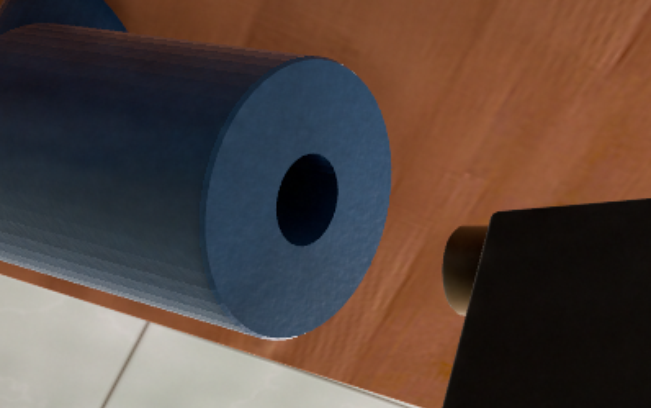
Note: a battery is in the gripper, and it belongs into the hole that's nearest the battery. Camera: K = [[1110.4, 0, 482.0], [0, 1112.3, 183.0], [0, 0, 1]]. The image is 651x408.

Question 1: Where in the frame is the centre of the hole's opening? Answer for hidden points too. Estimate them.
(308, 200)
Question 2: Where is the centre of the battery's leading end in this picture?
(448, 269)
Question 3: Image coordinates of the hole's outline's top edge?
(318, 154)
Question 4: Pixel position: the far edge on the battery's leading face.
(464, 273)
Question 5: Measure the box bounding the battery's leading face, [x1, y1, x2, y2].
[431, 228, 464, 311]
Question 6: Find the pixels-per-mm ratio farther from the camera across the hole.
5.3
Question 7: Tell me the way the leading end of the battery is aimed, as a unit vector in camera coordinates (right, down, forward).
[-0.93, 0.02, 0.37]
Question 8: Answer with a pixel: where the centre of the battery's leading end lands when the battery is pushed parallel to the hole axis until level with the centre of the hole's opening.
(327, 241)
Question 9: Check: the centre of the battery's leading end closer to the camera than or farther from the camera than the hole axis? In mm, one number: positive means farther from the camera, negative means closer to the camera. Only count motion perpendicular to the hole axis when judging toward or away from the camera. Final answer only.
+5.4
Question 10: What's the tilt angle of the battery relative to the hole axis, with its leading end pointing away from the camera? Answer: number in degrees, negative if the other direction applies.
-7
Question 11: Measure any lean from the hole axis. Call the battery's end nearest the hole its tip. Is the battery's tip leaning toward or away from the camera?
It's leaning toward the camera.
